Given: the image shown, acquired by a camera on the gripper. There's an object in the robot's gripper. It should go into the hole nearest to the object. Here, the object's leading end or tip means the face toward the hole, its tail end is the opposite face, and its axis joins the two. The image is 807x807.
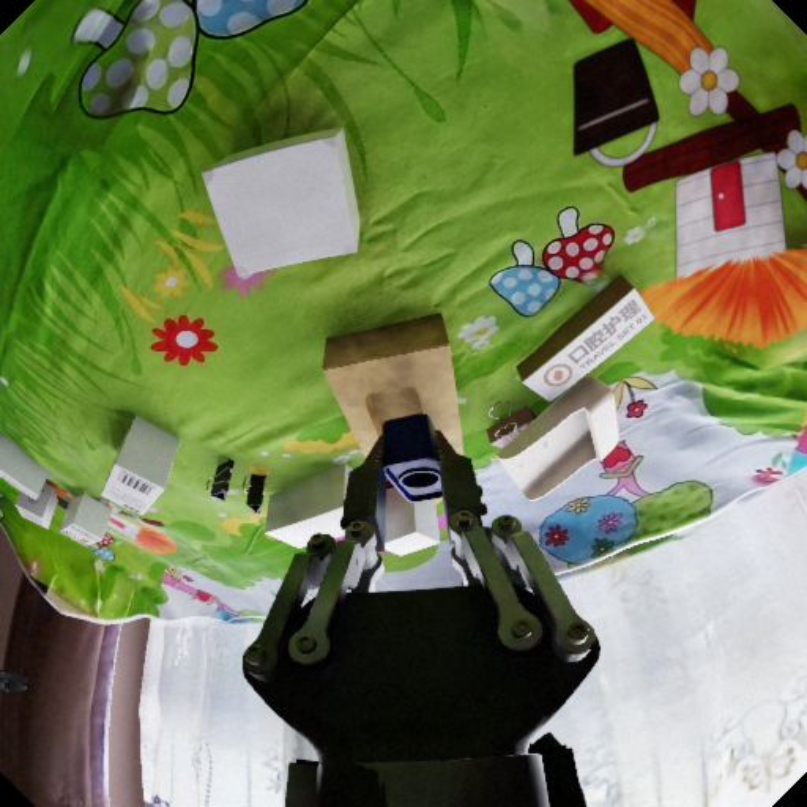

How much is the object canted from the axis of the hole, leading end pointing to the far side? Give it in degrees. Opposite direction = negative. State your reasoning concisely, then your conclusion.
If it were straight, the object would be seen about 53° from end-on
It's seen about 59° from end-on
Its tail end leans 59 - 53 = 6° to the far side, so its leading end points to the near side
Answer: -6

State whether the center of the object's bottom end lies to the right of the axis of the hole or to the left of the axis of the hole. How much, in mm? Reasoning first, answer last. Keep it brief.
Leading end at [416, 438], hole at [399, 422]
Gap along the axis ≈ 11.8 mm
Pushed straight in, it lands at [414, 420]
Its miss has a component of 15.2 px right
Scale that way ≈ 1.9 px/mm
Offset = 15.2 / 1.9 = 8.0 mm
Answer: right, 8.0 mm

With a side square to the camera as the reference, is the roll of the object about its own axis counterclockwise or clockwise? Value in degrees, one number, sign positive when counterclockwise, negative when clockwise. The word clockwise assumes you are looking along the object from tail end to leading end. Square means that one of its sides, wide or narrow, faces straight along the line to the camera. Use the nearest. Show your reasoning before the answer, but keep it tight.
Across its leading end, its midline runs from [394, 443] to [438, 433]
Square to the camera, that would run from [393, 440] to [439, 436]
So it's rolled about 13° counterclockwise
Answer: 13

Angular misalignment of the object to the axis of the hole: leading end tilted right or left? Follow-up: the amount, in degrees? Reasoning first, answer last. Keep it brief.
Leading end at [416, 438]
20 mm back along its center line: [419, 474]
If it were straight, that would be at [420, 472]
The difference has a component of 0.5 px left
At about 2.1 px/mm, that's 0.5 / 2.1 = 0.2 mm
Its tail end leans asin(0.2 / 20) = 1° that way, so its leading end points right
Answer: right, 1°

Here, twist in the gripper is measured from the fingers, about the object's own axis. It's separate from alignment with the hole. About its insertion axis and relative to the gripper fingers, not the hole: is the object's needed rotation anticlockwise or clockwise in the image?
clockwise

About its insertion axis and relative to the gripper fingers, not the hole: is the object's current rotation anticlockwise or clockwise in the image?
anticlockwise

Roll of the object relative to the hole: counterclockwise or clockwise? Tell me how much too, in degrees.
counterclockwise, 6°

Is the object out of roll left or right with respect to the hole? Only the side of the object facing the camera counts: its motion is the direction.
left

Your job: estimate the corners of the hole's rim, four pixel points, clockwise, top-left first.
[361, 395], [416, 385], [430, 445], [385, 452]

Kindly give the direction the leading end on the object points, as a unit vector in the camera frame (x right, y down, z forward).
[-0.06, -0.80, 0.59]

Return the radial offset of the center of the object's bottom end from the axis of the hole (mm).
8.0 mm
